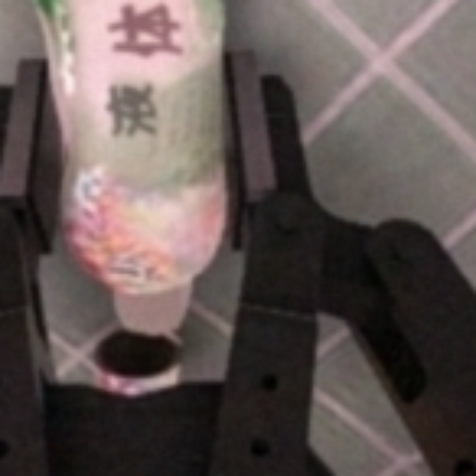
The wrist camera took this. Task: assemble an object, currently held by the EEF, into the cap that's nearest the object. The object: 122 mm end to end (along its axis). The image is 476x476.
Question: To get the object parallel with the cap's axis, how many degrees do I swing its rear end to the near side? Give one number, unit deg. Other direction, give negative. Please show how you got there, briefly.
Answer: If it were straight, the object would be seen about 56° from end-on
It's seen about 52° from end-on
Its rear end leans 56 - 52 = 4° to the near side, so its leading end points to the far side
=> -4
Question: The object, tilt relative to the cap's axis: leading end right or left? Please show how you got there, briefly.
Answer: Leading end at [154, 310]
50 mm back along its center line: [136, 117]
If it were straight, that would be at [151, 111]
The difference has a component of 15.4 px left
At about 4.79 px/mm, that's 15.4 / 4.79 = 3.2 mm
Its rear end leans asin(3.2 / 50) = 4° that way, so its leading end points right
=> right
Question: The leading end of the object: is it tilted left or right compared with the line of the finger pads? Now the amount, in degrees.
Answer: 2 deg right
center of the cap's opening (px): [137, 352]
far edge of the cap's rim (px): [137, 329]
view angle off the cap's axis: 52 deg
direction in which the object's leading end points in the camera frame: [0.09, 0.89, 0.45]
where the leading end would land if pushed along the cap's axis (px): [155, 358]
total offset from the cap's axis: 5.0 mm
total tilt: 5 deg
